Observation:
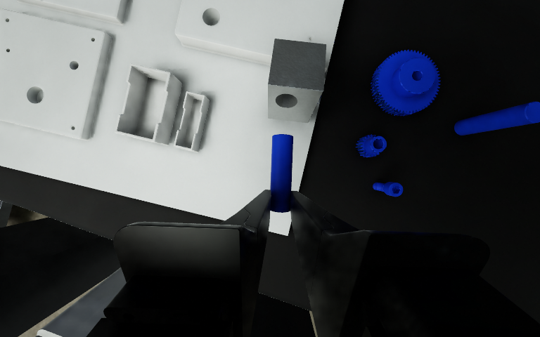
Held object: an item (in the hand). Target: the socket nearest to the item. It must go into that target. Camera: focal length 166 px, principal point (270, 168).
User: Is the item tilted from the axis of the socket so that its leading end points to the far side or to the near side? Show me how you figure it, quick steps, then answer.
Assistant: If it were straight, the item would be seen about 65° from end-on
It's seen about 78° from end-on
Its rear end leans 78 - 65 = 13° to the far side, so its leading end points to the near side
So: Near side
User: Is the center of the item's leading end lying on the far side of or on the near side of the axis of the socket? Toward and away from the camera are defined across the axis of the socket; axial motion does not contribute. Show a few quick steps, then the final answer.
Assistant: Leading end at (282, 135), socket at (286, 101)
Gap along the axis ≈ 33.4 mm
Pushed straight in, it lands at (287, 92)
Its miss has a component of 8.6 px to the near side
Scale that way ≈ 0.87 px/mm
Offset = 8.6 / 0.87 = 9.9 mm
So: Near side
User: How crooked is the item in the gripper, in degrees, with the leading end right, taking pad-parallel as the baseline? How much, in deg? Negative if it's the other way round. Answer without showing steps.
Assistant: 0
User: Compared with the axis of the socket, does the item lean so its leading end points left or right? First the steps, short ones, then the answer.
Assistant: Leading end at (282, 135)
50 mm back along its center line: (279, 210)
If it were straight, that would be at (273, 211)
The difference has a component of 6.0 px right
At about 1.57 px/mm, that's 6.0 / 1.57 = 3.8 mm
Its rear end leans asin(3.8 / 50) = 4° that way, so its leading end points left
So: Left
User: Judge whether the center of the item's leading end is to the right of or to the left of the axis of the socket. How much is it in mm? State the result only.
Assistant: Right, 0.3 mm
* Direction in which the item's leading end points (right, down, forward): [0.04, -1.00, 0.01]
